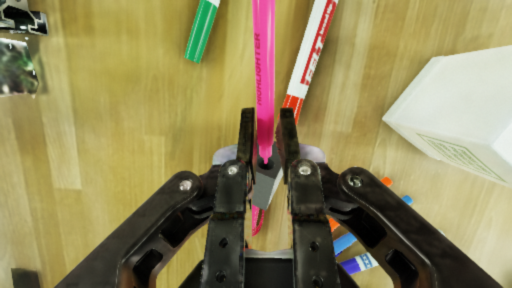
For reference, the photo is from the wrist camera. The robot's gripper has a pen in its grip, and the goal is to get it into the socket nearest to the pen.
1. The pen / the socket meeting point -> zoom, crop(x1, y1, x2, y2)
crop(210, 90, 310, 190)
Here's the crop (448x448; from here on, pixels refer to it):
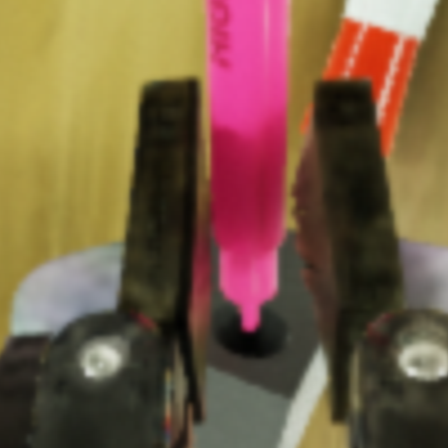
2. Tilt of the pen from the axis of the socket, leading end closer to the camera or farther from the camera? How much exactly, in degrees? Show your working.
If it were straight, the pen would be seen about 49° from end-on
It's seen about 41° from end-on
Its back end leans 49 - 41 = 8° closer to the camera, so its leading end points farther from the camera
=> 8° farther
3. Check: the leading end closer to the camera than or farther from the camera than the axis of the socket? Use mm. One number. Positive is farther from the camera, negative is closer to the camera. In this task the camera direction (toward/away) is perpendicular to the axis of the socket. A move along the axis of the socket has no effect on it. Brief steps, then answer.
Leading end at [249, 328], socket at [249, 329]
Gap along the axis ≈ 2.3 mm
Pushed straight in, it lands at [247, 339]
Its miss has a component of 10.6 px closer to the camera
Scale that way ≈ 4.36 px/mm
Offset = 10.6 / 4.36 = 2.4 mm
=> -2.4
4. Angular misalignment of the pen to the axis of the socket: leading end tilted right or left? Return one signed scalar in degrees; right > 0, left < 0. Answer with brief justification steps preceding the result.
Leading end at [249, 328]
50 mm back along its center line: [245, 40]
If it were straight, that would be at [322, 21]
The difference has a component of 69.2 px left
At about 8.53 px/mm, that's 69.2 / 8.53 = 8.1 mm
Its back end leans asin(8.1 / 50) = 9° that way, so its leading end points right
=> 9
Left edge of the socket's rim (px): [209, 319]
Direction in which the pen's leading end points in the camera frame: [0.04, 0.72, 0.69]
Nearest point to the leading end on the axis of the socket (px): [252, 317]
